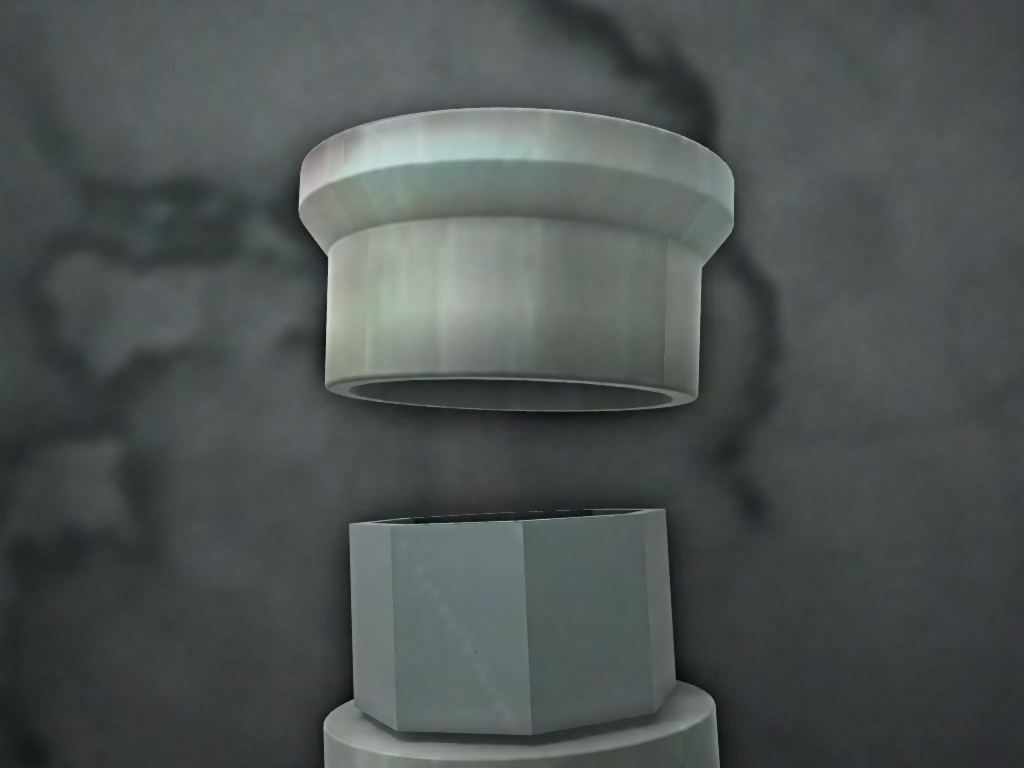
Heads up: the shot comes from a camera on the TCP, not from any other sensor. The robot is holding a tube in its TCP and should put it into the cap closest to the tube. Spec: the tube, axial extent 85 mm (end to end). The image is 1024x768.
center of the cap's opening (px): [511, 397]
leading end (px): [509, 515]
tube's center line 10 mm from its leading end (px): [515, 650]
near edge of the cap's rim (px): [511, 379]
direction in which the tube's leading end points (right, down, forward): [-0.05, -0.99, 0.11]
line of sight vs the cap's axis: 85°
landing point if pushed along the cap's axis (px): [512, 395]
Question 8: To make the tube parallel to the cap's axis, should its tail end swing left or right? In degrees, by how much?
5° left
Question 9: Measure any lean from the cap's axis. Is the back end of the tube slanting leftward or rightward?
It slants rightward.
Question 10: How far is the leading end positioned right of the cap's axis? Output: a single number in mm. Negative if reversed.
0
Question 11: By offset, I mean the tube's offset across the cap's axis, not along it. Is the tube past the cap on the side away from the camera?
No
